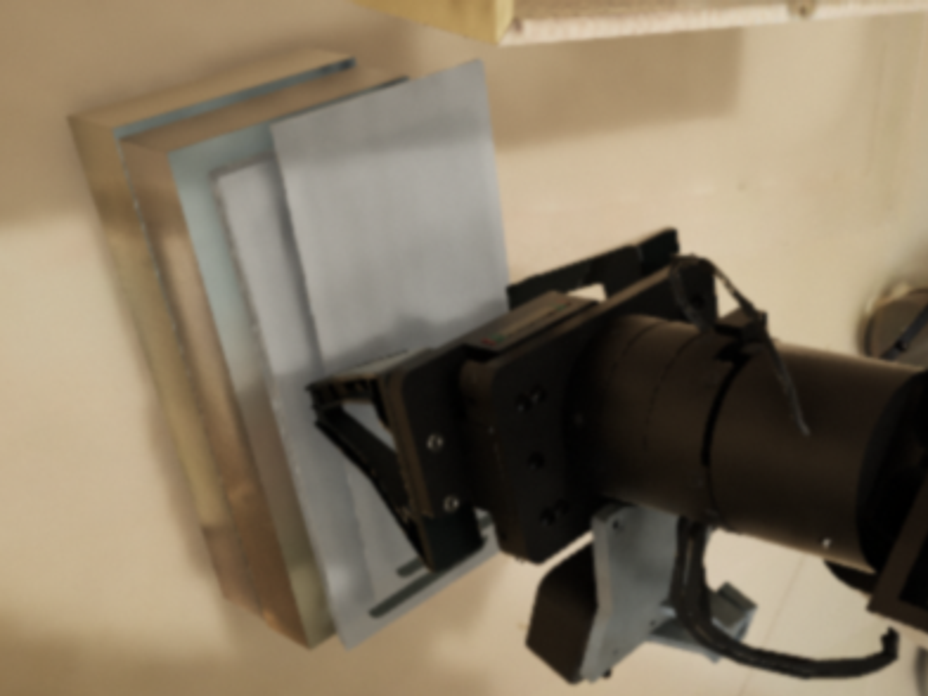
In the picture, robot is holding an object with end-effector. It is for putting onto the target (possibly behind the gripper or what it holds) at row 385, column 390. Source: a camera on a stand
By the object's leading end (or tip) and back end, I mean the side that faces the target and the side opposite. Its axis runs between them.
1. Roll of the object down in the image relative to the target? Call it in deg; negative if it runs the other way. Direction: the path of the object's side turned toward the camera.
-1

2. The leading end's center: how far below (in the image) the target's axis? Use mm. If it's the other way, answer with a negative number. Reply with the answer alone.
-17

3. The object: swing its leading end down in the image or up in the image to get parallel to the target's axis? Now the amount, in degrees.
down, 2°

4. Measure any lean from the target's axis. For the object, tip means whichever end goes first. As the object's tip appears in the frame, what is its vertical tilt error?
Tip tilted up

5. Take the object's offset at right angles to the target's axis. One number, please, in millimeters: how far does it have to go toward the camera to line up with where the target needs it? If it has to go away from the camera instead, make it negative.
+5 mm

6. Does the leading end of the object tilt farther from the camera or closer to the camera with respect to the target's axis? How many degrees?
closer, 1°

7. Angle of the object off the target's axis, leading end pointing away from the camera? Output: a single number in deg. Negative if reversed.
-1
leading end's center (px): (424, 346)
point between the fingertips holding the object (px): (415, 356)
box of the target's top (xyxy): [219, 101, 511, 641]
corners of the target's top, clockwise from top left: (219, 178), (435, 101), (511, 533), (349, 641)
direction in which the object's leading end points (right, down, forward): [-0.79, -0.36, 0.50]
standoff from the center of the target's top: 5 mm
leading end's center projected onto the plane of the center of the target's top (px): (415, 343)
